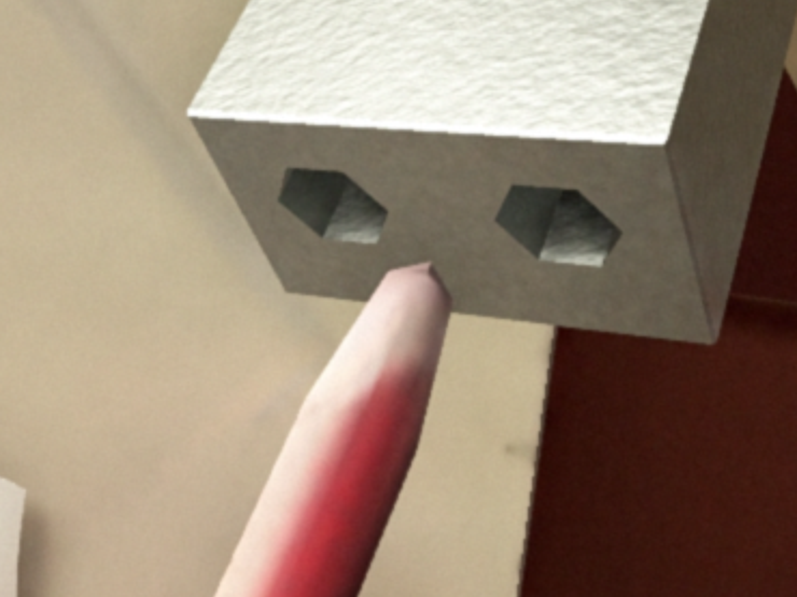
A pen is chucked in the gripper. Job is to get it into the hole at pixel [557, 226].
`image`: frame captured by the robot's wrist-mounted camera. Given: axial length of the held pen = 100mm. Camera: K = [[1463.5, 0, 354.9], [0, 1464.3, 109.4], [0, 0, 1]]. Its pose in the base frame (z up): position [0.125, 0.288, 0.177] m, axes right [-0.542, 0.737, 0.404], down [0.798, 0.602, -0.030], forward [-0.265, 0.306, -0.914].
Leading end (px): (431, 261)
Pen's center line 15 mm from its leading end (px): (355, 436)
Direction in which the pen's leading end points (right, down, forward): [0.38, -0.75, 0.54]
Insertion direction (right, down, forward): [0.35, -0.73, 0.59]
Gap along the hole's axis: 10.5 mm
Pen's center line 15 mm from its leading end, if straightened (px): (362, 433)
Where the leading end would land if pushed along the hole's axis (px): (473, 156)

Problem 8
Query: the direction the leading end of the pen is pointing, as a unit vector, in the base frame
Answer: [-0.95, -0.01, -0.32]

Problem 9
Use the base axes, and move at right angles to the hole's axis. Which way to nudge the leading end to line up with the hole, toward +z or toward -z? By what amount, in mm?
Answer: 0.1 mm +z

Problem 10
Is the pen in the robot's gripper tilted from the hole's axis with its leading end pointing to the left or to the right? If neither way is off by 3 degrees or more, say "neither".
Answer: neither

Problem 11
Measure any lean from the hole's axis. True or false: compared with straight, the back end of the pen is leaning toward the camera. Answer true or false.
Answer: false

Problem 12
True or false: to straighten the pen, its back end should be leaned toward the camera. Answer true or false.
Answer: true

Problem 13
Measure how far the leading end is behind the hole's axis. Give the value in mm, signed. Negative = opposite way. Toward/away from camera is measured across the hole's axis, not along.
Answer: -4.9

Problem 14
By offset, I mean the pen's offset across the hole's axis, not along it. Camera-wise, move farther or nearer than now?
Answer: Farther
